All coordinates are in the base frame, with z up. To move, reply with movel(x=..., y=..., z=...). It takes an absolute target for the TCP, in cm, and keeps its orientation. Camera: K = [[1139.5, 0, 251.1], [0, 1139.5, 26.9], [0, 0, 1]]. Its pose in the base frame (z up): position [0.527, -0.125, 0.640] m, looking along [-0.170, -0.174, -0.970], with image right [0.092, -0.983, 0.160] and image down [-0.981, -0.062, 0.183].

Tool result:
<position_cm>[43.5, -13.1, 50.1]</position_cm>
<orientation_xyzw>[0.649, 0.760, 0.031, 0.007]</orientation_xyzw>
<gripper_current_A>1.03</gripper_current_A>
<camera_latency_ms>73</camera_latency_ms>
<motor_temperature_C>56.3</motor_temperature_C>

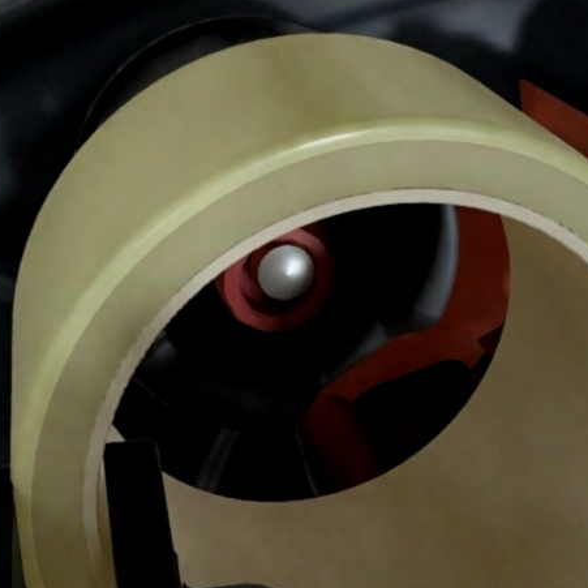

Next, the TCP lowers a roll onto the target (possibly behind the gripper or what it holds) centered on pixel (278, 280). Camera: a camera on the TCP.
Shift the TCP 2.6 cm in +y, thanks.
movel(x=43.5, y=-10.5, z=50.1)
